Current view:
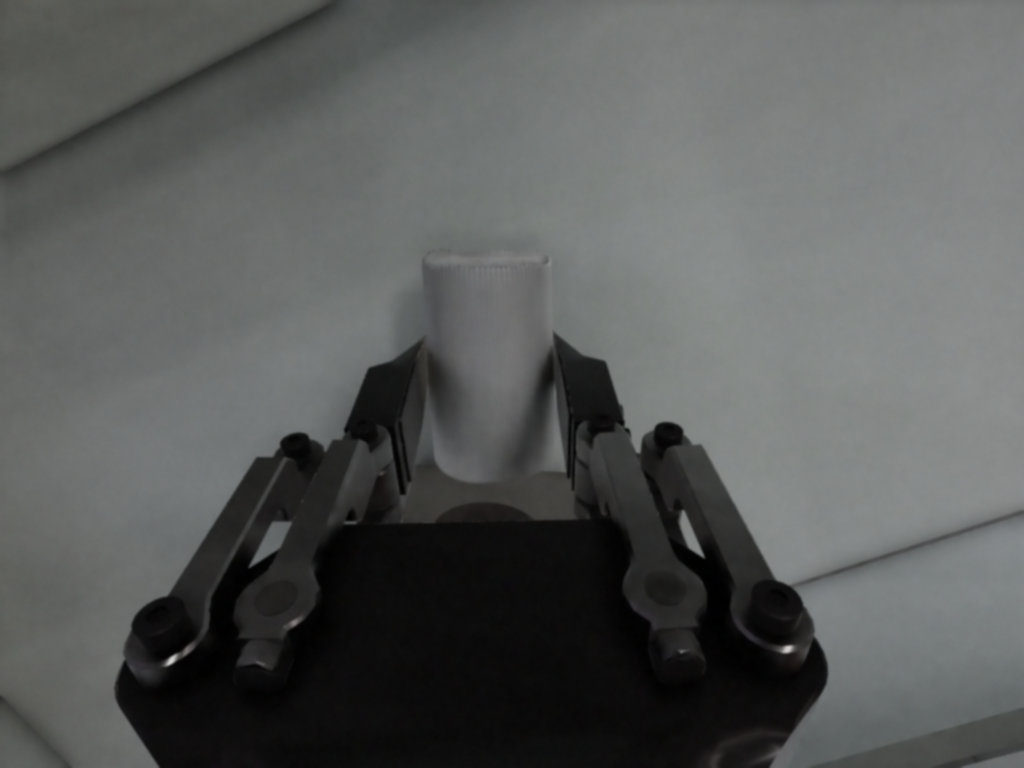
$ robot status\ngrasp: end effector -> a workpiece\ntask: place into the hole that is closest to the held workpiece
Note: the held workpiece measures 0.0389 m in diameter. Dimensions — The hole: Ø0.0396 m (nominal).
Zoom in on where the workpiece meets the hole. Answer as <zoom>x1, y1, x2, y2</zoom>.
<zoom>230, 130, 740, 640</zoom>
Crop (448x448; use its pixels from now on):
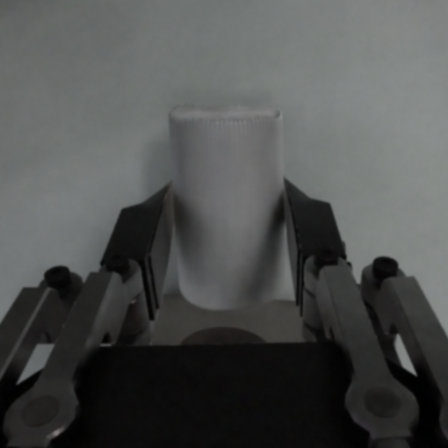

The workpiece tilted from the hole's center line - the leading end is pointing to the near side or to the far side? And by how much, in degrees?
1° to the near side

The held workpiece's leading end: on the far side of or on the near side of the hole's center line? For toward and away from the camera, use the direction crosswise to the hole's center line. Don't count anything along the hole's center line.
near side

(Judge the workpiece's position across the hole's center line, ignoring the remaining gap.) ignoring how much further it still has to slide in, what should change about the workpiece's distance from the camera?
make it farther
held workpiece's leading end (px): (232, 287)
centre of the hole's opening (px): (226, 355)
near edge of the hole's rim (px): (223, 389)
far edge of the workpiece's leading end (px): (233, 265)
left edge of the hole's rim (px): (174, 351)
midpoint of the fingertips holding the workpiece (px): (229, 183)
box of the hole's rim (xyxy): [175, 326, 275, 389]
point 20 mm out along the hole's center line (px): (229, 310)
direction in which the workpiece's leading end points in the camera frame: [0.03, 0.94, 0.34]
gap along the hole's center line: 30.8 mm
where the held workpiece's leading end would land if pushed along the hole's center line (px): (226, 358)
